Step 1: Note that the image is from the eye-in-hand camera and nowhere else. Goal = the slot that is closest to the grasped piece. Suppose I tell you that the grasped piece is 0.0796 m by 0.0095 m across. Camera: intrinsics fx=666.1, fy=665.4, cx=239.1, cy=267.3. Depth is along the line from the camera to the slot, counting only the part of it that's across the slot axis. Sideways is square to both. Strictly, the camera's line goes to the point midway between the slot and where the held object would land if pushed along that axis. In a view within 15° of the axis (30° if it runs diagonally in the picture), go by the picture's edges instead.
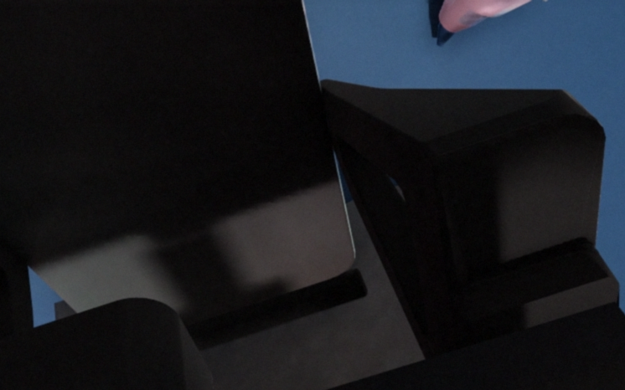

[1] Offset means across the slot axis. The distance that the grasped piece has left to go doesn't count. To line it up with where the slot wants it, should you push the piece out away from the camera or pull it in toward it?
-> Pull in
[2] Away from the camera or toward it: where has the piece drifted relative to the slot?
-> Away from it
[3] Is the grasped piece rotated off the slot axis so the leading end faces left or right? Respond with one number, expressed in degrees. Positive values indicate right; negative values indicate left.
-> 0
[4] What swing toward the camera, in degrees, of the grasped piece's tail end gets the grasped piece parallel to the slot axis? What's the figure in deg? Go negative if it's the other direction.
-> -1
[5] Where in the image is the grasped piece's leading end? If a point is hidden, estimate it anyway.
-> (231, 299)
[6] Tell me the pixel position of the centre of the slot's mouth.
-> (242, 320)
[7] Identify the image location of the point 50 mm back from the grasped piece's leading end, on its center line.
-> (178, 207)
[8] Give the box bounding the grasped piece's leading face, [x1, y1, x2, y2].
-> [122, 250, 347, 347]
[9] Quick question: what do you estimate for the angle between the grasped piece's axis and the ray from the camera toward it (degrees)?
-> 31°
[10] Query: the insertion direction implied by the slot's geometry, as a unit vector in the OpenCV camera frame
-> [0.25, 0.50, 0.83]
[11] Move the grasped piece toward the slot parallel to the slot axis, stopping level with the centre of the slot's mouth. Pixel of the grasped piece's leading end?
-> (240, 314)
